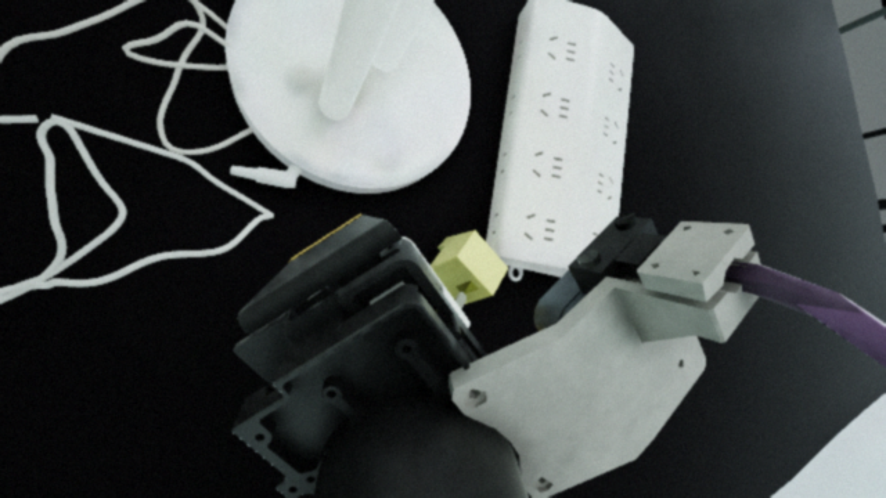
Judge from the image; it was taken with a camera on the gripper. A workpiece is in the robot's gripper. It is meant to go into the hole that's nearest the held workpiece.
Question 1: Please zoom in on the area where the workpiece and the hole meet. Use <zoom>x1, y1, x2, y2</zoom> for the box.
<zoom>370, 210, 510, 350</zoom>
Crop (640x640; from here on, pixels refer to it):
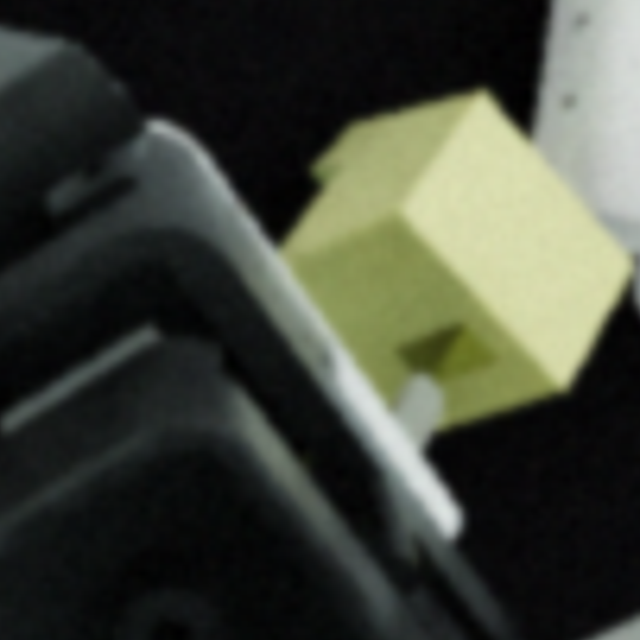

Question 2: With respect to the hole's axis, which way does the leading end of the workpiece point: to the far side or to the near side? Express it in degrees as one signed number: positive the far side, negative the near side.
4
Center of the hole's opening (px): (444,355)
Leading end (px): (392,391)
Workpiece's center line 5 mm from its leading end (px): (377,419)
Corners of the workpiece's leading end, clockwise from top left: (338,381), (422,366), (447,402), (363,415)
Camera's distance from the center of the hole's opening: 24.0 cm
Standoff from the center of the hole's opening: 9.3 mm
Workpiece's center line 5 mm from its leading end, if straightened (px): (375,419)
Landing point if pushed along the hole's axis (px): (423,342)
